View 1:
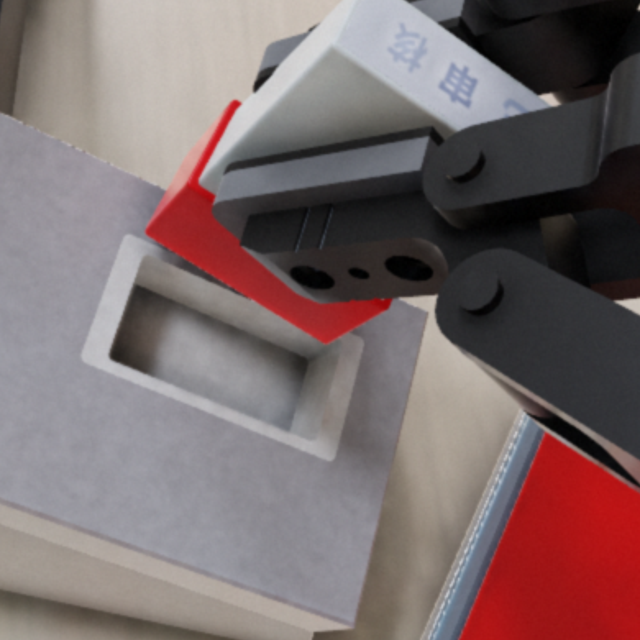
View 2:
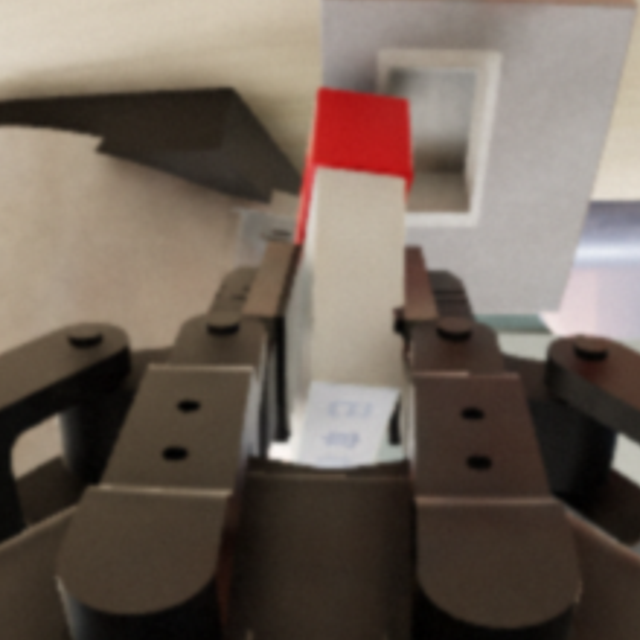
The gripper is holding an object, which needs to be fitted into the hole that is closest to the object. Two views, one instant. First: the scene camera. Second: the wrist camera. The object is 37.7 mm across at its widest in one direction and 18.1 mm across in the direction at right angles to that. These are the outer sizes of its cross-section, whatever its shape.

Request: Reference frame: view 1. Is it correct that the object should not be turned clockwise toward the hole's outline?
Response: Yes
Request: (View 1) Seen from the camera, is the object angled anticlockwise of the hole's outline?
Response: No
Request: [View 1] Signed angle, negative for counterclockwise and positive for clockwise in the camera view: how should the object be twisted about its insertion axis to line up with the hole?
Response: -9°
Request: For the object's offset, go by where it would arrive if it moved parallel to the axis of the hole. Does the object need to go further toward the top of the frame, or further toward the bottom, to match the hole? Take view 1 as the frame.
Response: Further toward the bottom
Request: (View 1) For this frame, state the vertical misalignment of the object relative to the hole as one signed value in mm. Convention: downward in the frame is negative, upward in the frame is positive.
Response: +17.3 mm
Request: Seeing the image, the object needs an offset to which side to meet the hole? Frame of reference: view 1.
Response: The left
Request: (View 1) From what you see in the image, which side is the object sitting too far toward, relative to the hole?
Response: The right
